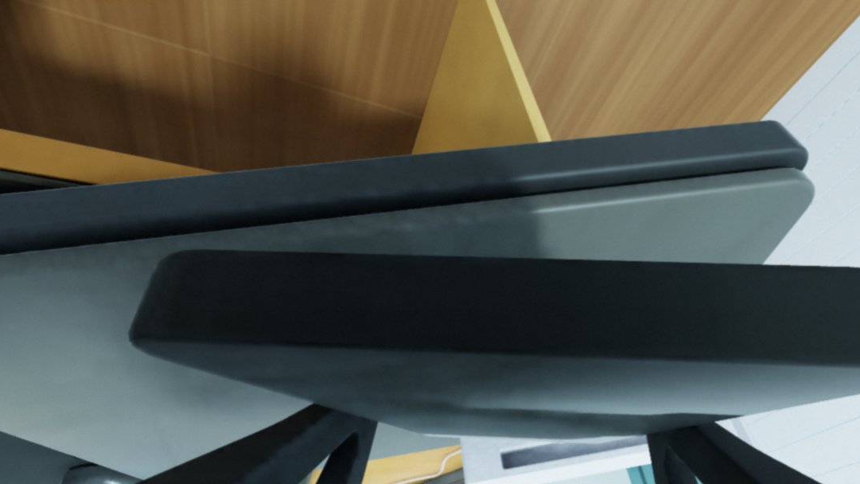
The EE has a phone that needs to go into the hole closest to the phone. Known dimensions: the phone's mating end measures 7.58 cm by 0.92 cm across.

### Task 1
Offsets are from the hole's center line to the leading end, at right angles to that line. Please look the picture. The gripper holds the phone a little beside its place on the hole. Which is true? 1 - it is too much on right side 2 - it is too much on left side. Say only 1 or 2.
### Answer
2
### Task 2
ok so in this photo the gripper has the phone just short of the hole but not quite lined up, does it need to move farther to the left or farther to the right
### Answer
farther to the right
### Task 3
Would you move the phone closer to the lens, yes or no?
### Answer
No
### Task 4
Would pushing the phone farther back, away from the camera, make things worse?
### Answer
No
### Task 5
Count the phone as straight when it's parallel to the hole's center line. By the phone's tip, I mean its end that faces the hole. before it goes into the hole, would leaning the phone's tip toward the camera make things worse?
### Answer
no
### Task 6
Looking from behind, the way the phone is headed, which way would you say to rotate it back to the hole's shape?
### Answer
Counterclockwise.
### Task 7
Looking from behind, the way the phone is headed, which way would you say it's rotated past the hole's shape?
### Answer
Clockwise.
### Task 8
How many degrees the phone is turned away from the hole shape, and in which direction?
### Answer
12° clockwise
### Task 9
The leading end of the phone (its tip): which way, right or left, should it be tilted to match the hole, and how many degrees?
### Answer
Right, 3°
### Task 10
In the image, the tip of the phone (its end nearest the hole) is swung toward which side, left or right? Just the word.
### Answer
left
